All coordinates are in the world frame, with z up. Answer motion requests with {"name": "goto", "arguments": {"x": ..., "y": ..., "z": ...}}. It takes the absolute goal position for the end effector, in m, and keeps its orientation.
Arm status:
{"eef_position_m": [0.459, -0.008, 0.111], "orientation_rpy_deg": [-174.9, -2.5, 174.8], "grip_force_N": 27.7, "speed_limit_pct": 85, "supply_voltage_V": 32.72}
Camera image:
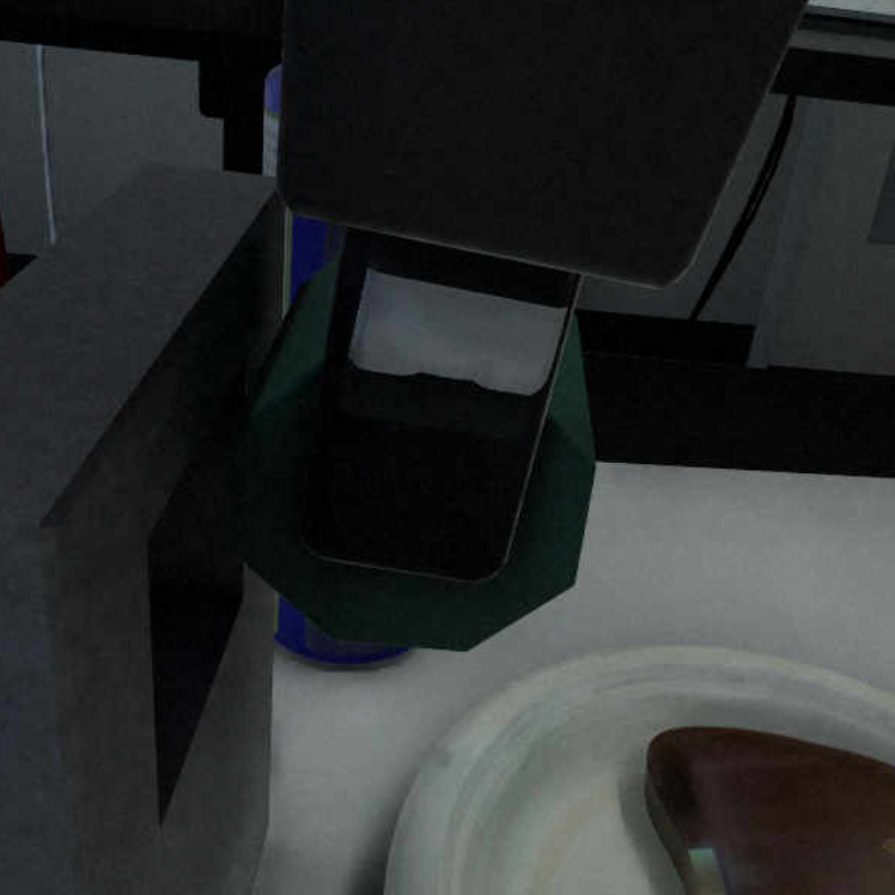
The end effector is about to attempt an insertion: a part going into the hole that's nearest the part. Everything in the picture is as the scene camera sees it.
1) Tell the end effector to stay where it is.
{"name": "goto", "arguments": {"x": 0.459, "y": -0.008, "z": 0.111}}
